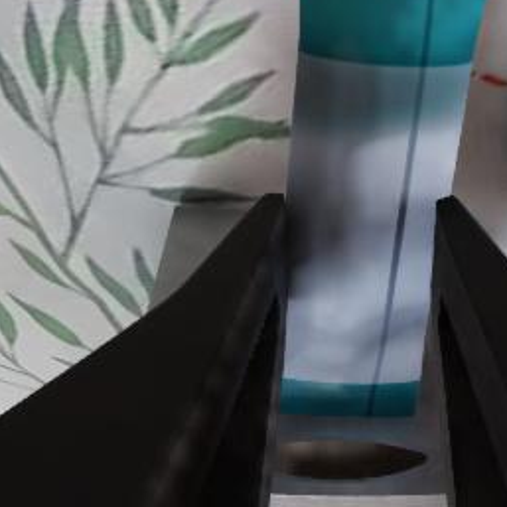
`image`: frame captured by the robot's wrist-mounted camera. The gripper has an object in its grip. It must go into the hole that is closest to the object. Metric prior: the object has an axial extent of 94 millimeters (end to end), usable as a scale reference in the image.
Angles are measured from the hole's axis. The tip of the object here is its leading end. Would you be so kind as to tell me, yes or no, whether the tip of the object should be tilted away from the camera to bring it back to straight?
Yes
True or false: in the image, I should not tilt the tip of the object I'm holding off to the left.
True
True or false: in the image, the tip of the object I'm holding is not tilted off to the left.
False
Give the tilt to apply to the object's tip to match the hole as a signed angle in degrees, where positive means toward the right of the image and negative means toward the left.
+2°
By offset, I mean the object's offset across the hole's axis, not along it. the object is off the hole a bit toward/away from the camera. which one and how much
away, 9.5 mm
